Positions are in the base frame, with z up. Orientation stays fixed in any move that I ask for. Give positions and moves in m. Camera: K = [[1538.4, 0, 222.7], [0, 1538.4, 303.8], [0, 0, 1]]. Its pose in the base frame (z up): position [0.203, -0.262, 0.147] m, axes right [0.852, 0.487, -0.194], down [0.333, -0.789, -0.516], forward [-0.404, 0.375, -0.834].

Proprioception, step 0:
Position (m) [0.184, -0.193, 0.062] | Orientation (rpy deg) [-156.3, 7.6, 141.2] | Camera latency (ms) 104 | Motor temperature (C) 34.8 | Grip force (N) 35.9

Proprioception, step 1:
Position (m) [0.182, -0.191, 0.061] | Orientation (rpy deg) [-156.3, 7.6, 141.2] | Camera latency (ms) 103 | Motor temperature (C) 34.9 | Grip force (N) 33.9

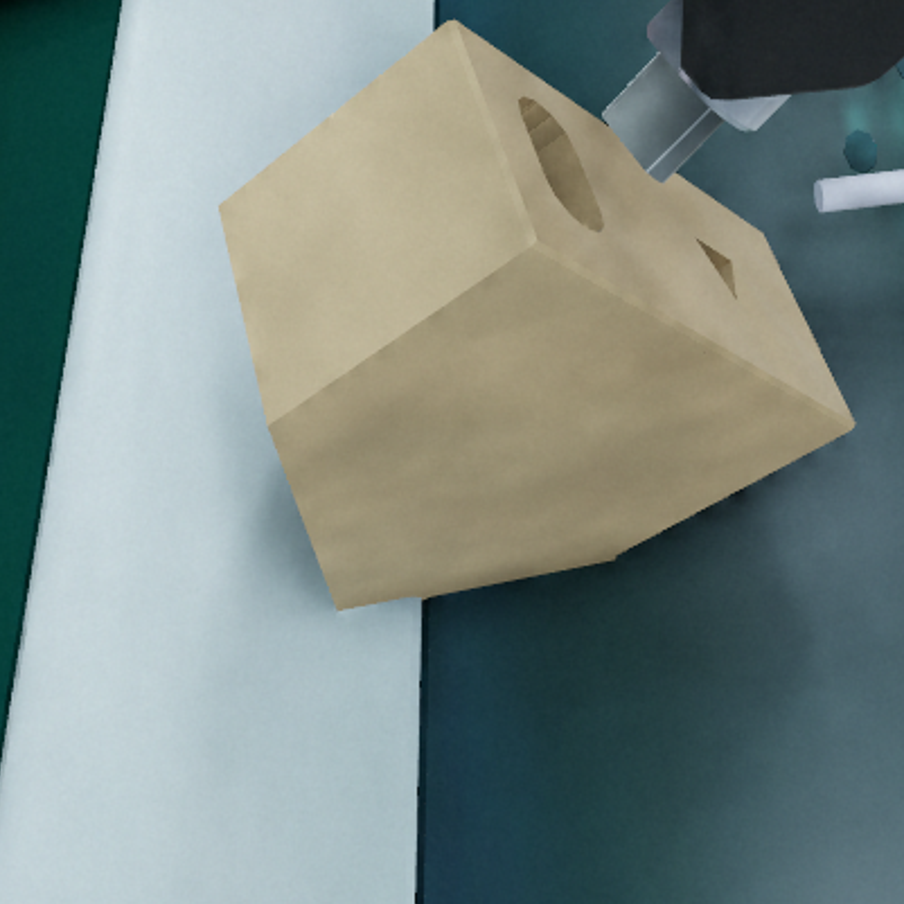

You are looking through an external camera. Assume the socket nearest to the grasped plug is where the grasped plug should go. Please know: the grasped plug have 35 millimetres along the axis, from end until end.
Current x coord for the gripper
0.182
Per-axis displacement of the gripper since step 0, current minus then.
[-0.002, 0.002, -0.001]
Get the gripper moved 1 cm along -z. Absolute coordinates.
[0.182, -0.191, 0.051]
